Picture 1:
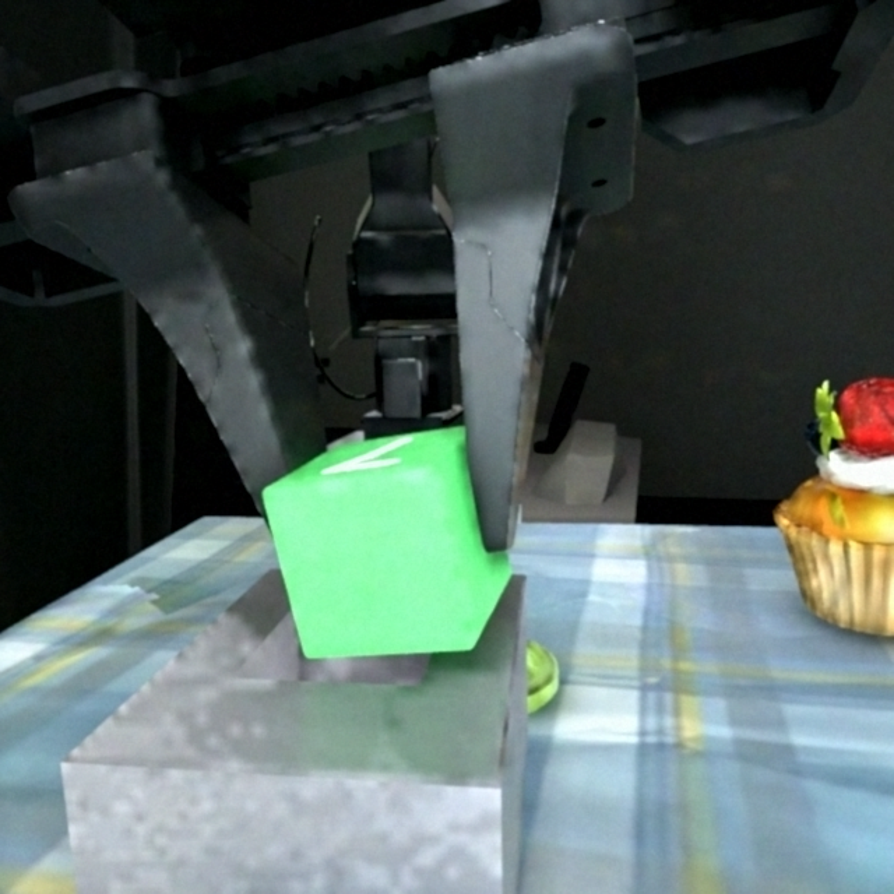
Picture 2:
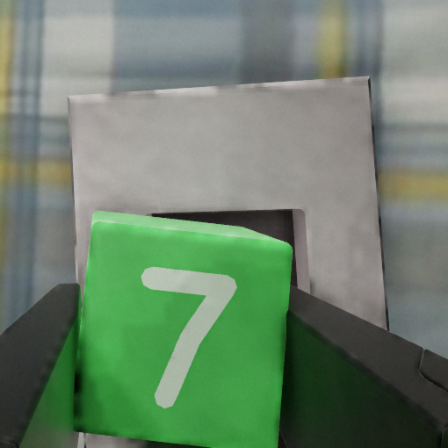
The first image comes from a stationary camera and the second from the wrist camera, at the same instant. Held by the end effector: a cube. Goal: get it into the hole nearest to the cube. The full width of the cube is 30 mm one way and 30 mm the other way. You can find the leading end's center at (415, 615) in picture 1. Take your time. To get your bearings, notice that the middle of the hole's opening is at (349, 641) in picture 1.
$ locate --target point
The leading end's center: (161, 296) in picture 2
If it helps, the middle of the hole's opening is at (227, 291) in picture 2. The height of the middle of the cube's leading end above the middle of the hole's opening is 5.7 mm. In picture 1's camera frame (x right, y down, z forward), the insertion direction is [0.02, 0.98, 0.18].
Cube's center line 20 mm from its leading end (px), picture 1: (390, 509)
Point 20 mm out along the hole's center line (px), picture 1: (343, 535)
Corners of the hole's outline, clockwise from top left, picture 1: (293, 606), (446, 611), (419, 686), (231, 678)
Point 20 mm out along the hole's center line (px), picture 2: (231, 320)
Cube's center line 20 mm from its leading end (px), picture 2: (174, 321)
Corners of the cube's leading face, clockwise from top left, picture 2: (93, 209), (245, 226), (232, 386), (75, 367)
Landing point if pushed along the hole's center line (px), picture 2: (163, 289)
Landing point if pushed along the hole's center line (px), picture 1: (416, 645)
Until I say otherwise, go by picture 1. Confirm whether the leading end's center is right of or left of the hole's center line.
Right
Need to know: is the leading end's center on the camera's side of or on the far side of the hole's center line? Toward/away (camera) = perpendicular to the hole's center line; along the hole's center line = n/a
Camera's side
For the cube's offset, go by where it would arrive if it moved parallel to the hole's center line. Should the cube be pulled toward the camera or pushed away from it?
pushed
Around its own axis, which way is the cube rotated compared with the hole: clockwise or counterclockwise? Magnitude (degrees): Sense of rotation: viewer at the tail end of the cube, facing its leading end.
9 degrees clockwise
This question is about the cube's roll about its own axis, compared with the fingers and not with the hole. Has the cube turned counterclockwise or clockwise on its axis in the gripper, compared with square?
Clockwise
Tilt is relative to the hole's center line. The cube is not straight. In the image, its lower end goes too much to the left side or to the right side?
right
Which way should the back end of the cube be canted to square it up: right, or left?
It should be canted right.
